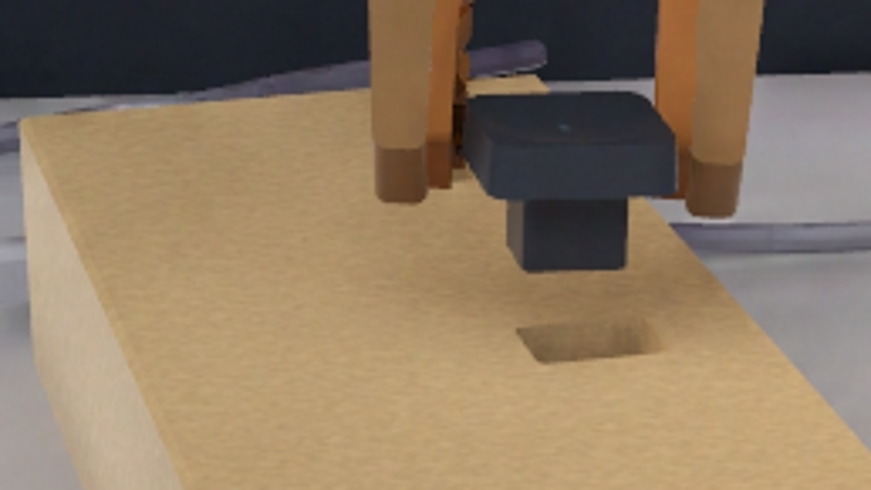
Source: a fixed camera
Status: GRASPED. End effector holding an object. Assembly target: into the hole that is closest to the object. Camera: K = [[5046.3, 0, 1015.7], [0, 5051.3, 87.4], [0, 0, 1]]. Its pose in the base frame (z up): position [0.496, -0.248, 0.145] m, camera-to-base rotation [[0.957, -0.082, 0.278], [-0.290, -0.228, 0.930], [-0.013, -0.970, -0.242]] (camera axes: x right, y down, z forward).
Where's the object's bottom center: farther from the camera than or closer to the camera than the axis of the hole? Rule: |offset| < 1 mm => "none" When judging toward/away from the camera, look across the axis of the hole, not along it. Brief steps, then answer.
Bottom at [565, 255], hole at [591, 339]
Gap along the axis ≈ 7.8 mm
Pushed straight in, it lands at [569, 346]
Its miss has a component of 6.0 px closer to the camera
Scale that way ≈ 3.54 px/mm
Offset = 6.0 / 3.54 = 1.7 mm
So: Closer
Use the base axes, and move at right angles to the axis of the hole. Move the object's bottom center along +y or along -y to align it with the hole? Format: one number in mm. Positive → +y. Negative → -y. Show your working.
Move right ≈ 1.8 mm, along [0.98, -0.20, 0.00]
Move farther from the camera ≈ 1.7 mm, along [0.20, 0.98, 0.00]
y: 1.8 × -0.2 + 1.7 × 0.98 = 1.3 mm
So: 1.3
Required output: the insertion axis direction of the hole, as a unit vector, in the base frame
[0.00, 0.00, -1.00]
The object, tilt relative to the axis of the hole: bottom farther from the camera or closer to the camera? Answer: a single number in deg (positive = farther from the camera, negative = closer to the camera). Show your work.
If it were straight, the object would be seen about 74° from end-on
It's seen about 72° from end-on
Its upper end leans 74 - 72 = 2° closer to the camera, so its bottom points farther from the camera
So: 2
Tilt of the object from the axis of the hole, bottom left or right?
Left
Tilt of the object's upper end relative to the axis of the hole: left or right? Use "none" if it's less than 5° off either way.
none
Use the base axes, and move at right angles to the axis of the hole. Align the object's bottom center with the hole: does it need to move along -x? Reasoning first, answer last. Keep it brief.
Move right ≈ 1.8 mm, along [0.98, -0.20, 0.00]
Move farther from the camera ≈ 1.7 mm, along [0.20, 0.98, 0.00]
x: 1.8 × 0.98 + 1.7 × 0.2 = 2.1 mm
So: No
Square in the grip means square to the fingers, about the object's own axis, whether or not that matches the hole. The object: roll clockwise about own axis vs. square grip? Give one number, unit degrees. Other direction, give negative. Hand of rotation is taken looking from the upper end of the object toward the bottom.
-12
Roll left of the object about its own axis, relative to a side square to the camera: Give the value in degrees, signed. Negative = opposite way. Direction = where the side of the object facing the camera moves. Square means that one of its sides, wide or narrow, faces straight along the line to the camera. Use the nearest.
-12
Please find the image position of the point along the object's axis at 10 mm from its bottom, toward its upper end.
[569, 136]
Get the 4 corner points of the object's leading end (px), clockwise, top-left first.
[504, 240], [607, 237], [628, 269], [523, 273]
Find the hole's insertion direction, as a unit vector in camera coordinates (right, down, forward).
[0.01, 0.97, 0.24]
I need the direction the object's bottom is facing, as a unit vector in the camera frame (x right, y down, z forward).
[-0.05, 0.96, 0.27]
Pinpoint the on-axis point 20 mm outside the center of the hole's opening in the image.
[582, 103]
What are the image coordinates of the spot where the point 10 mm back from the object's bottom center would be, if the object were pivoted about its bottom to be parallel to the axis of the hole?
[561, 135]
